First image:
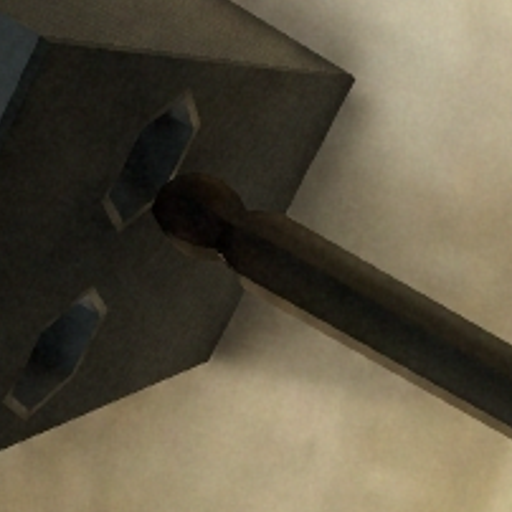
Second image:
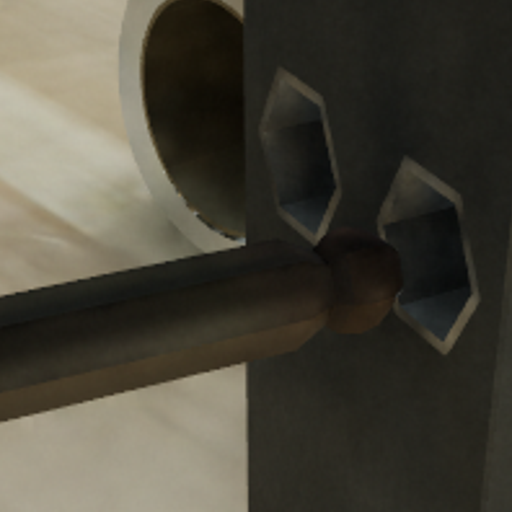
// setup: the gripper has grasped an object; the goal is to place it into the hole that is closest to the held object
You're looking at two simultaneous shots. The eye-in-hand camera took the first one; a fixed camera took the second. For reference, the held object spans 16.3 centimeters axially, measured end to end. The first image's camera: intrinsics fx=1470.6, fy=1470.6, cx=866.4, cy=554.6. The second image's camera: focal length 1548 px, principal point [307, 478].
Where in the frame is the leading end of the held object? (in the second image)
[387, 272]

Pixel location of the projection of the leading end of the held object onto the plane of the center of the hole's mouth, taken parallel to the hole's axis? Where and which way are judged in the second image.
[405, 267]

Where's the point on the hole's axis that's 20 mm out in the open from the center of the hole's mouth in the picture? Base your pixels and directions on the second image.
[231, 311]

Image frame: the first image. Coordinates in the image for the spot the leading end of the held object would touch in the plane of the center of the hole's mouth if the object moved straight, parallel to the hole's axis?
[150, 186]

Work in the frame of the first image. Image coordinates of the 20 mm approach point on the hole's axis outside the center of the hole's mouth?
[331, 265]

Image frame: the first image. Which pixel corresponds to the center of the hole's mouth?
[153, 161]

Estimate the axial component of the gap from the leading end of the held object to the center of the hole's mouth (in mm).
2

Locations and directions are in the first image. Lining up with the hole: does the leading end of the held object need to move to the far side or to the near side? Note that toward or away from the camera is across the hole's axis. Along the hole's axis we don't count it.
near side

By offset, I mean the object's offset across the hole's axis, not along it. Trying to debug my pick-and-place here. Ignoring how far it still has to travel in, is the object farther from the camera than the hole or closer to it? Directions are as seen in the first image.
Farther

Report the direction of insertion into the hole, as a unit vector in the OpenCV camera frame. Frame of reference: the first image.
[-0.84, -0.49, -0.21]

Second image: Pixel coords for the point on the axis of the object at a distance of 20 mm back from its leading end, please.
[196, 314]

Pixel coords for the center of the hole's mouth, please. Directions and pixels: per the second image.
[426, 257]

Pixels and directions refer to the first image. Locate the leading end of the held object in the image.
[168, 197]

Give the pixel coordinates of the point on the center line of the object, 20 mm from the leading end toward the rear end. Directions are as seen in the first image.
[340, 296]

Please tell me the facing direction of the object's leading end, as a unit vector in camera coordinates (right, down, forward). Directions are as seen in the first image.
[-0.85, -0.50, -0.15]

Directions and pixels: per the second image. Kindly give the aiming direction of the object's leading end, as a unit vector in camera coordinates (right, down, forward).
[0.86, -0.25, 0.46]

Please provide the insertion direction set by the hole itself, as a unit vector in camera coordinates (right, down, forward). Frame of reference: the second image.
[0.87, -0.29, 0.41]

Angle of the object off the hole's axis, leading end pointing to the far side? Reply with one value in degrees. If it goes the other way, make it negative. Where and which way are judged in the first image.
3.8

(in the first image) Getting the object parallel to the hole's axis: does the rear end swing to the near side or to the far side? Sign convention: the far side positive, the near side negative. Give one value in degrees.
3.8
